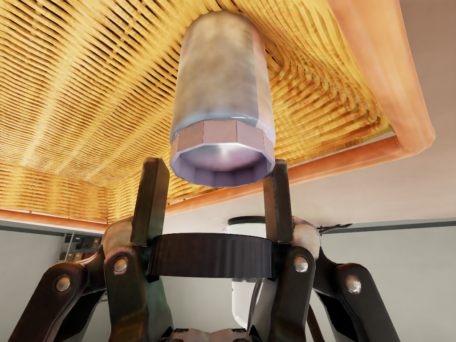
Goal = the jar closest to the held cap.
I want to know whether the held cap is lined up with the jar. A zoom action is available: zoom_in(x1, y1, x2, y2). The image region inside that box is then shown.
zoom_in(90, 90, 320, 320)
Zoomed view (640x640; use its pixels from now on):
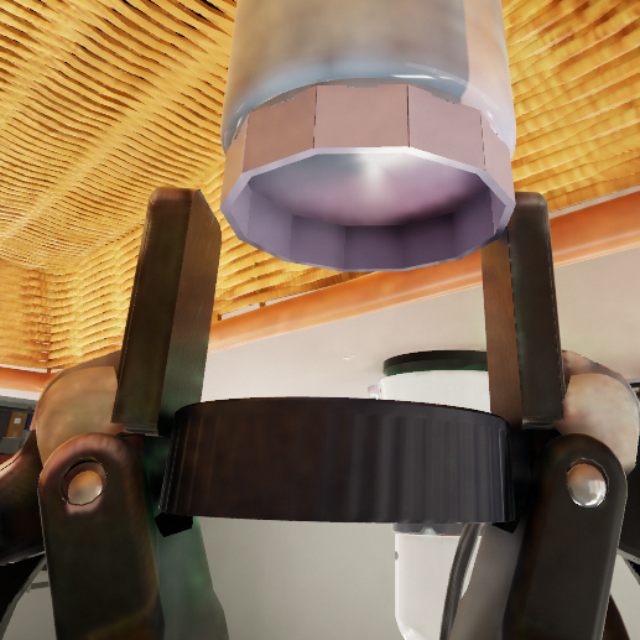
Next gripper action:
Move the held cap 3 mm to the right and 14 mm toward the viewer. Then slide it straight on.
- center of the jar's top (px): (368, 223)
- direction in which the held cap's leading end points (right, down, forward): [0.02, -0.91, 0.42]
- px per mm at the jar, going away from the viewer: 2.7
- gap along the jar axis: 28 mm
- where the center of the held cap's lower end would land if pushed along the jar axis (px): (349, 256)
